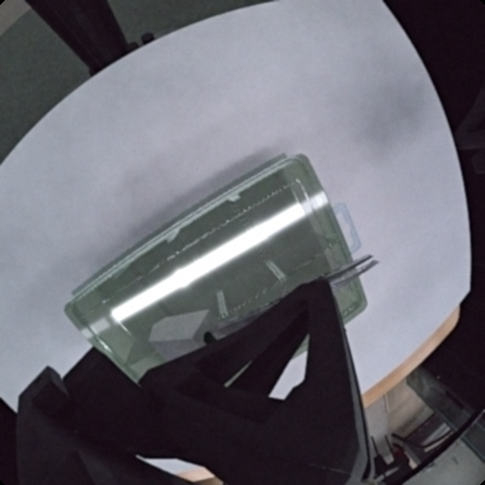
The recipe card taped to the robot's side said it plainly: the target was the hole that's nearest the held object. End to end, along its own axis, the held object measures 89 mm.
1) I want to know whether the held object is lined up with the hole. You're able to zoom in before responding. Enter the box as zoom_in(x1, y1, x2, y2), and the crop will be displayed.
zoom_in(170, 290, 270, 390)
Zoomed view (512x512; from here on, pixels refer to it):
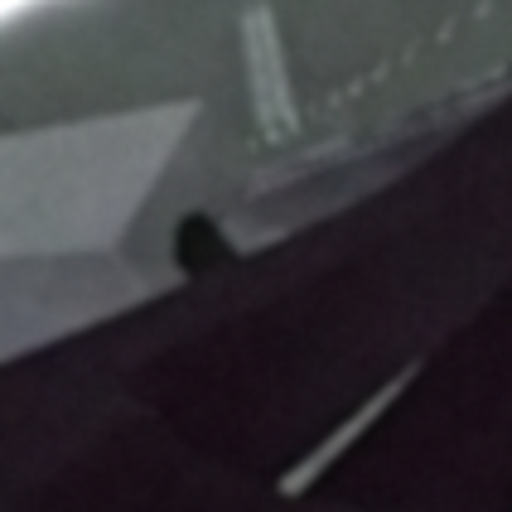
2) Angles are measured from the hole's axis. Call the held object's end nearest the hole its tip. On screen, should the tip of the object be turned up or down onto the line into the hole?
up
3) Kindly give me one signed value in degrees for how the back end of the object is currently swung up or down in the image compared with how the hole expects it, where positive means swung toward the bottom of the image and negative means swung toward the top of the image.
-13°
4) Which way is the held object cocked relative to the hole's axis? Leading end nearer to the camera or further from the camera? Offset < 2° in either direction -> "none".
nearer
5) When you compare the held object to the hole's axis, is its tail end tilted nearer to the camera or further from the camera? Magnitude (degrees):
15° further
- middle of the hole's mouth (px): [209, 260]
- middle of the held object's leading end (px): [221, 222]
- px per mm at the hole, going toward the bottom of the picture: 9.5
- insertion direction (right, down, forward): [-0.81, 0.32, 0.49]
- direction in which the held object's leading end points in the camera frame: [-0.88, 0.45, 0.17]
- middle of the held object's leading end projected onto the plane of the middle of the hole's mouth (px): [199, 225]
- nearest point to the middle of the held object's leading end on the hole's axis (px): [232, 258]
